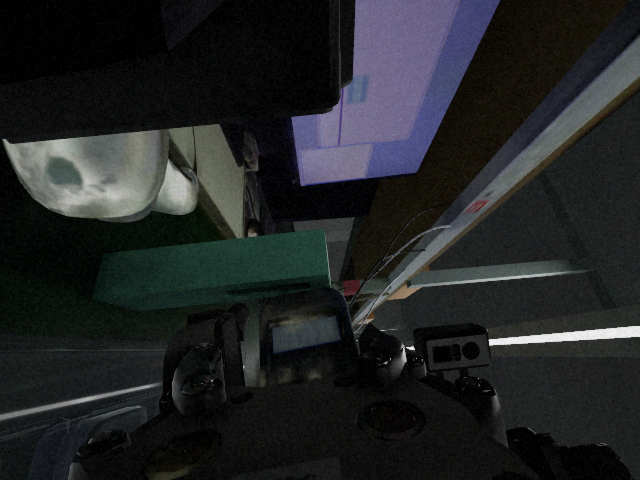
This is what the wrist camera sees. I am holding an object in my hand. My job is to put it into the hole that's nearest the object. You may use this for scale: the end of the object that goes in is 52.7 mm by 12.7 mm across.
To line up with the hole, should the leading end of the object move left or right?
Left
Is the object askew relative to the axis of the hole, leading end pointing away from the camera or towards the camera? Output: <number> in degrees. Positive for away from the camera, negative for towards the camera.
15
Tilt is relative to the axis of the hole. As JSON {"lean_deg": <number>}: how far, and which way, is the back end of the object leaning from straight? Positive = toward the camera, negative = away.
{"lean_deg": 15}
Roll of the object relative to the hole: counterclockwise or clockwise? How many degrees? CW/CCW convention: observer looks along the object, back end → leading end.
0 degrees
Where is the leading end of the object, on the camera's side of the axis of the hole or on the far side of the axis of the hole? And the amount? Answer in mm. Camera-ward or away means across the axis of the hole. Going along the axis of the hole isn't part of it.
Hard to tell from this view: somewhere between 5.0 mm to the camera's side and 5.0 mm to the far side. A closer look or another angle would help.
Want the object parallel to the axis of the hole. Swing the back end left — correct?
Yes
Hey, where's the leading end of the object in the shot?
(301, 293)
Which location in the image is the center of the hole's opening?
(266, 290)
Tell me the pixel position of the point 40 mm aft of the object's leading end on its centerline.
(309, 359)
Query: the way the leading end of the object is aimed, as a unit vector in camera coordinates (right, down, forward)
[-0.15, -0.76, 0.63]
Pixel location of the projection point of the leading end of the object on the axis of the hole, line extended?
(266, 295)
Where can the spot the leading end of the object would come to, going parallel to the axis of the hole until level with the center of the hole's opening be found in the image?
(300, 288)
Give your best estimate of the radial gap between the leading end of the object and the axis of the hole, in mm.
21.9 mm
